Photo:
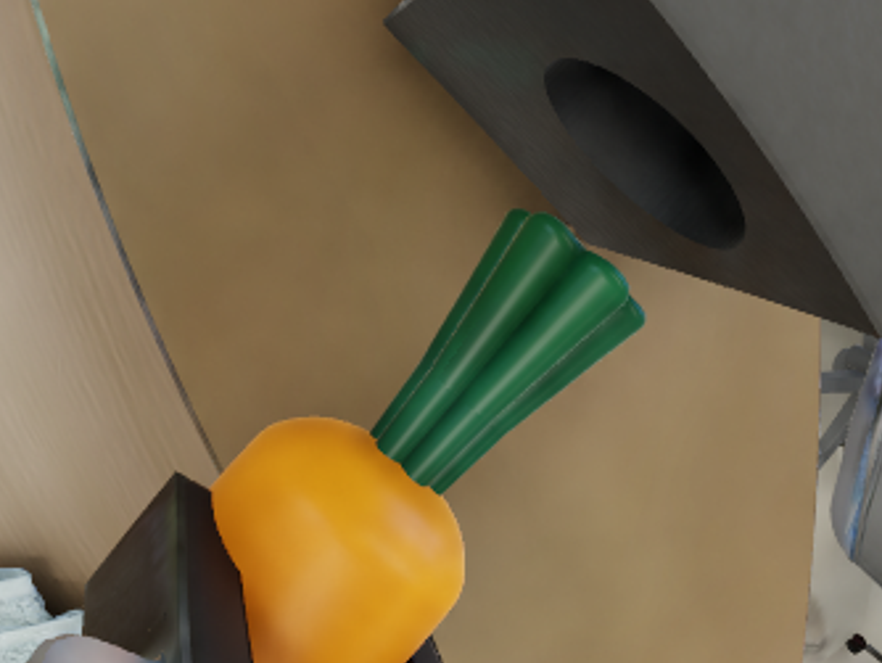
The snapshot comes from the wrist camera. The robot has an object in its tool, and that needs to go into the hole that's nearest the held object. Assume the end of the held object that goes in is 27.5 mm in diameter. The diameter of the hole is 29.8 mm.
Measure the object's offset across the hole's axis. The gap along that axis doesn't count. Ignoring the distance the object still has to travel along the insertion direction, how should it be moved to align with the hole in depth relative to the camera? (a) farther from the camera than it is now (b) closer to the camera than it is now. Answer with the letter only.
b

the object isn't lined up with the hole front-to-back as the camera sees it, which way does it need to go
forward, toward the camera

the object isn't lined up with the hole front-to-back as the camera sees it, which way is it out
back, away from the camera

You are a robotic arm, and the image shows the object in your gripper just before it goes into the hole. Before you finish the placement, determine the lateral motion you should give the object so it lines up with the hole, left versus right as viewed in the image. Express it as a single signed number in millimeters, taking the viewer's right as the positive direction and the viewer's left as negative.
-3.0 mm

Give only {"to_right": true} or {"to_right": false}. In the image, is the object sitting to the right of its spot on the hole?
{"to_right": true}

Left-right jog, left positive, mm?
3.0 mm

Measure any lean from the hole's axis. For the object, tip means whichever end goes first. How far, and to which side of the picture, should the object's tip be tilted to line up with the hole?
1.8° to the right

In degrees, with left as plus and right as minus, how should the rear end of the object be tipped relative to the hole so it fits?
+1.8°
